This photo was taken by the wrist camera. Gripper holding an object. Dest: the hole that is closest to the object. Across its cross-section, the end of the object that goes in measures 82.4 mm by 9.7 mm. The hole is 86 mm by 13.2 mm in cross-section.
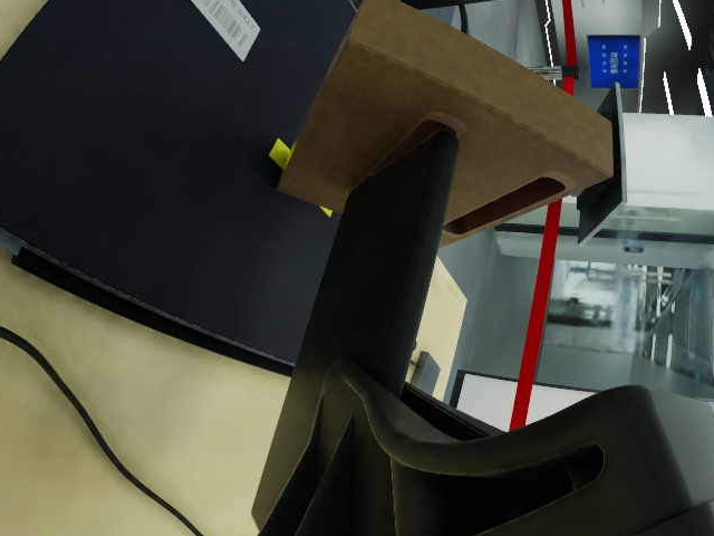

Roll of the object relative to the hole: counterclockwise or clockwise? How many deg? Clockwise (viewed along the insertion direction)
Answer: clockwise, 5°

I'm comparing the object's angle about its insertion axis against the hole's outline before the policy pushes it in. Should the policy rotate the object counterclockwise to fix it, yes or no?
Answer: Yes.
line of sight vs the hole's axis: 63°

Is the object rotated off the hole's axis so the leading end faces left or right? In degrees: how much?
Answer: right, 1°
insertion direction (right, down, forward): [0.26, -0.90, 0.34]
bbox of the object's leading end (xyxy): [350, 125, 462, 195]
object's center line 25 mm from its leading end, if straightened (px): x=382, y=223
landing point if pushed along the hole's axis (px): x=396, y=166

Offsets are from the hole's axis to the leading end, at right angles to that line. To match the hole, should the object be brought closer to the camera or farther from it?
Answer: Farther
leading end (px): x=396, y=167
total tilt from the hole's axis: 1°
